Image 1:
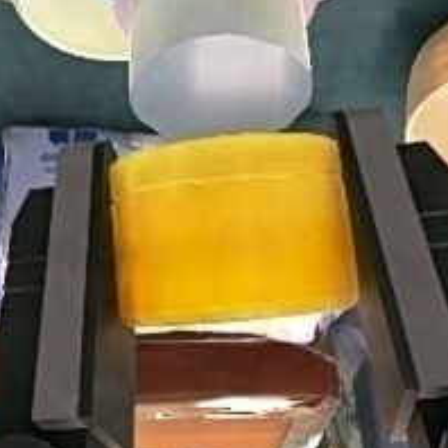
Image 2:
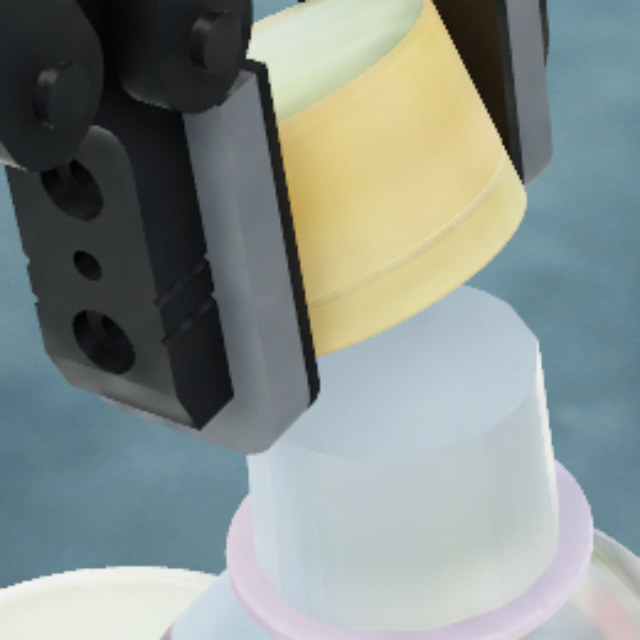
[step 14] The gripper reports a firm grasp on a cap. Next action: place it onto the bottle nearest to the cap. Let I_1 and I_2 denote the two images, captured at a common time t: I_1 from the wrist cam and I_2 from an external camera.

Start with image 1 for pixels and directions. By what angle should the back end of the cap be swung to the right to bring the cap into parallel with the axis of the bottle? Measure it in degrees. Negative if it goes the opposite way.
-2
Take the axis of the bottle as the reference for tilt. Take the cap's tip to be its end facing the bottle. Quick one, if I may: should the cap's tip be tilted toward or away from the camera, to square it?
Away
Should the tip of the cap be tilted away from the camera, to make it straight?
Yes
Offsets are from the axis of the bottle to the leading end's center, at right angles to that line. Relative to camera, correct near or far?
Near
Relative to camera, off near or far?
Far
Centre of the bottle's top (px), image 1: [220, 96]
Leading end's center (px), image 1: [222, 157]
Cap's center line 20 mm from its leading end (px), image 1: [240, 307]
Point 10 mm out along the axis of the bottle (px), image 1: [224, 153]
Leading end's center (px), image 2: [362, 271]
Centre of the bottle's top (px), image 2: [390, 365]
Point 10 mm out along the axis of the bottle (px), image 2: [378, 274]
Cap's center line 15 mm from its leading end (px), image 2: [289, 128]
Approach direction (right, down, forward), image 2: [0.15, 0.83, 0.53]
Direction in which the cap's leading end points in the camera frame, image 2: [0.45, 0.85, 0.27]
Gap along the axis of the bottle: 9.4 mm
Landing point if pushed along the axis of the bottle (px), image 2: [373, 356]
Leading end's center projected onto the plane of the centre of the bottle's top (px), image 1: [218, 104]
